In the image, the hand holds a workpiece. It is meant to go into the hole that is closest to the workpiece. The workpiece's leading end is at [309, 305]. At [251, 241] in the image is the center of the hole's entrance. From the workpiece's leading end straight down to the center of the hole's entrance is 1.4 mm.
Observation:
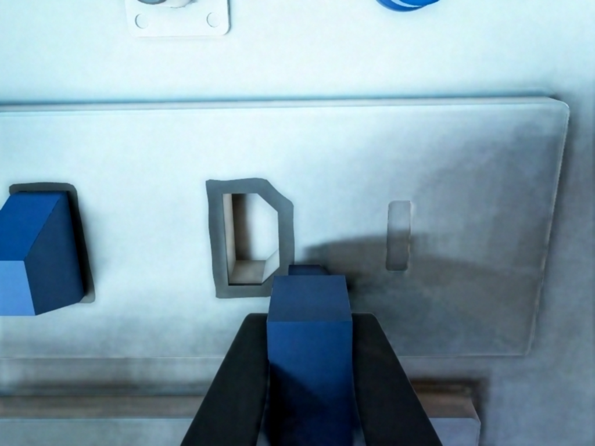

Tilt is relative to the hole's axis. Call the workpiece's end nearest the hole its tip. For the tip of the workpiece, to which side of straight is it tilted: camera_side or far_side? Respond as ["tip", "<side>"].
["tip", "far_side"]
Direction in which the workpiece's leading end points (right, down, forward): [0.02, -0.29, 0.96]
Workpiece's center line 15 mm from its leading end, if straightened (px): [310, 351]
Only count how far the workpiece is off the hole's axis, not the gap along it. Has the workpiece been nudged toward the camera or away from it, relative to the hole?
Away from it
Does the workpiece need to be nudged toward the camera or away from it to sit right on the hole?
Toward it
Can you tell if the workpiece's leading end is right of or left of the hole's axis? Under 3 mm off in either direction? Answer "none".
Right
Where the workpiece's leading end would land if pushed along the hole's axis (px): [309, 301]
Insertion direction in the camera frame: [0.02, -0.35, 0.94]
